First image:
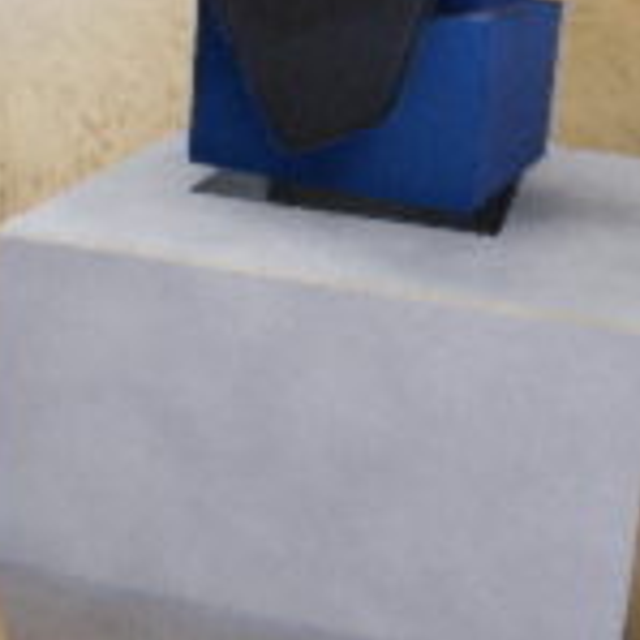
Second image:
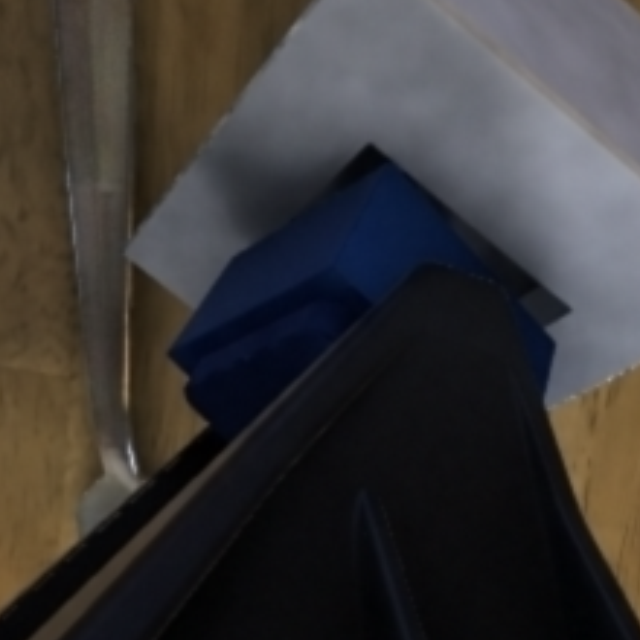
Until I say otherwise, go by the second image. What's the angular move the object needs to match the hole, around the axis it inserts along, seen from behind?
10 degrees counterclockwise

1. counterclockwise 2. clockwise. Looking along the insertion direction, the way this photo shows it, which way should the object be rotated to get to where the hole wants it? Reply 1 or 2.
1

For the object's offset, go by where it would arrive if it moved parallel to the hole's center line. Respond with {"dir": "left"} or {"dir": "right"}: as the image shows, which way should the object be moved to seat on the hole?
{"dir": "right"}

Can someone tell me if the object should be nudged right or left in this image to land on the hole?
It should be nudged right.

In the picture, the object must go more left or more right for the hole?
More right
